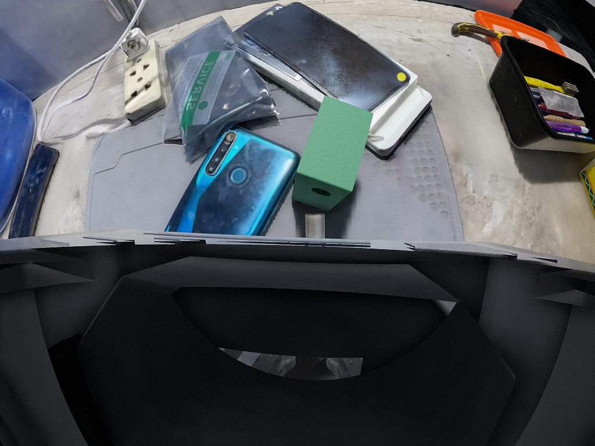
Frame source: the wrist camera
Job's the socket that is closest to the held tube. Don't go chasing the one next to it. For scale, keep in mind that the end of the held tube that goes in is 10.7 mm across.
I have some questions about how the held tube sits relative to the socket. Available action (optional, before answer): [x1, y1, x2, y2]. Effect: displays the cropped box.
[270, 170, 370, 270]
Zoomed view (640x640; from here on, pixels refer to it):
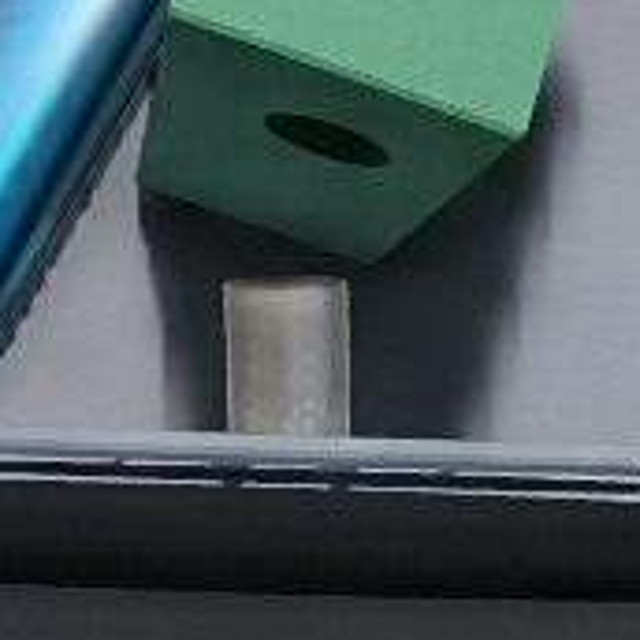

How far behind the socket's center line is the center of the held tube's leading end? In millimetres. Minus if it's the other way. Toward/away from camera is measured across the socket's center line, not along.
0.3

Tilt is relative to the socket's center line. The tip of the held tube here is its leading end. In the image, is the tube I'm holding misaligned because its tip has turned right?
No

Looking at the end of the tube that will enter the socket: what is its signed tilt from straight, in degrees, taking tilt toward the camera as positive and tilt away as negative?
3°

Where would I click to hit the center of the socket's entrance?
(327, 140)

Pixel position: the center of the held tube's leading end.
(286, 283)

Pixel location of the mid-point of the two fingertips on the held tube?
(292, 512)

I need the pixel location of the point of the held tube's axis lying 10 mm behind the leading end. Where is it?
(288, 396)

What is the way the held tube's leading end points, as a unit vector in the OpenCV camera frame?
[-0.02, -1.00, 0.08]

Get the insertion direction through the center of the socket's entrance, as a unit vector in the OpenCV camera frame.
[0.32, -0.94, 0.12]

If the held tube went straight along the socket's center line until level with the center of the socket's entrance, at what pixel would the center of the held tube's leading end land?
(332, 143)
